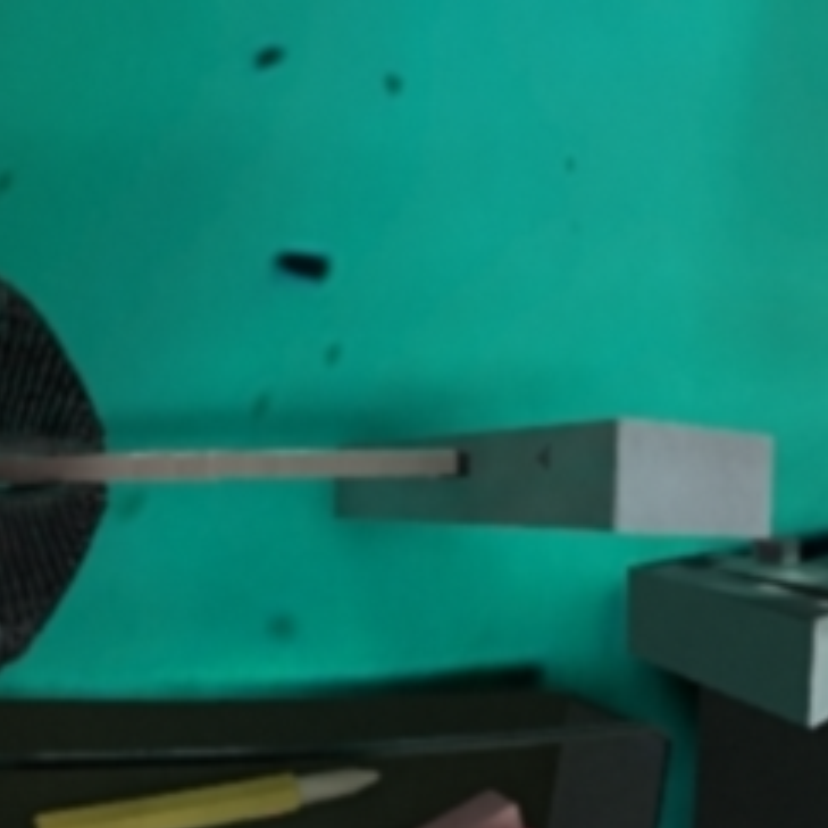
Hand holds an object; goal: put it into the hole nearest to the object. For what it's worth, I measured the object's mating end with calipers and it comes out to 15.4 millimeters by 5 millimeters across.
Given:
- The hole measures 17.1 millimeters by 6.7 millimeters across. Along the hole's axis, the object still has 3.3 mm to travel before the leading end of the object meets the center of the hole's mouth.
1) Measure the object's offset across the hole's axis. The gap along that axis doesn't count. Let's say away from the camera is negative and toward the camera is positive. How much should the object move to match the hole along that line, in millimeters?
-3 mm
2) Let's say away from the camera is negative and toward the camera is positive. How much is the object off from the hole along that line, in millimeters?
+3 mm
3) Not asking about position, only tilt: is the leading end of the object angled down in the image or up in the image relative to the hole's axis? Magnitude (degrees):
up, 3.8 deg
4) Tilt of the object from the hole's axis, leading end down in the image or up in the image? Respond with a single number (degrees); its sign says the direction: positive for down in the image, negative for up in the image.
-3.8
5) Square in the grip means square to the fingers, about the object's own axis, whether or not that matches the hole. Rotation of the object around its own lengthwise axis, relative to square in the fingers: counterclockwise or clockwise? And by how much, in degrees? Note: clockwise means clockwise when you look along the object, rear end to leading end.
clockwise, 1.5 deg
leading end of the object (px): (442, 462)
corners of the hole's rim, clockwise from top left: (431, 449), (469, 446), (468, 477), (430, 478)
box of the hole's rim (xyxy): [430, 446, 469, 478]
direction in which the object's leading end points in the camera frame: [0.90, -0.03, 0.44]
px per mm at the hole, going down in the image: 4.5
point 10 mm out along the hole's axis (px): (409, 459)
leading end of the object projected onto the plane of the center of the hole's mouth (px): (455, 463)
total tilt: 3.8 deg
